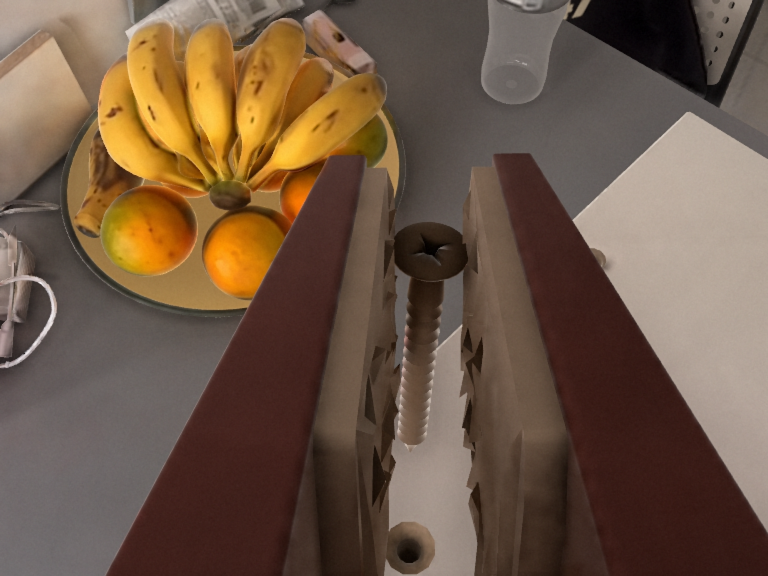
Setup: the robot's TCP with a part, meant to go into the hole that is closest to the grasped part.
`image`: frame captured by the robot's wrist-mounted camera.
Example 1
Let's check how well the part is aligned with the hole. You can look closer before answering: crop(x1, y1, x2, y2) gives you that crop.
crop(230, 216, 590, 576)
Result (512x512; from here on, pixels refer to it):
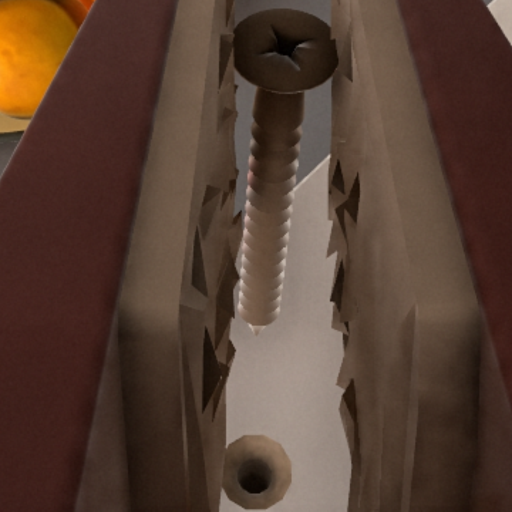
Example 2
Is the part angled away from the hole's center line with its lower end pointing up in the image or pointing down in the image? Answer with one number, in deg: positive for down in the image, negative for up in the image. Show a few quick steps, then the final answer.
Lower end at (256, 336)
30 mm back along its center line: (278, 114)
If it were straight, that would be at (268, 193)
The difference has a component of 83.5 px up in the image
At about 13.34 px/mm, that's 83.5 / 13.34 = 6.3 mm
Its top leans asin(6.3 / 30) = 12° that way, so its lower end points down in the image
Answer: 12
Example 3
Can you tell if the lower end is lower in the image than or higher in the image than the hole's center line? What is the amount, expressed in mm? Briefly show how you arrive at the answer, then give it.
Lower end at (256, 336), hole at (255, 471)
Gap along the axis ≈ 22.7 mm
Pushed straight in, it lands at (250, 401)
Its miss has a component of 69.7 px up in the image
Scale that way ≈ 9.62 px/mm
Offset = 69.7 / 9.62 = 7.2 mm
Answer: Higher, 7.2 mm
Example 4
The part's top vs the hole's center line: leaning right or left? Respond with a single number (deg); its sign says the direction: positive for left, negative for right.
-2
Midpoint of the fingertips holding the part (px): (282, 80)
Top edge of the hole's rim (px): (254, 439)
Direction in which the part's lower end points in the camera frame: [-0.02, 0.67, 0.74]
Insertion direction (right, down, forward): [0.00, 0.50, 0.86]
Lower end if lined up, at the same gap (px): (262, 418)
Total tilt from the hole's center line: 12°
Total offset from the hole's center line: 7.3 mm
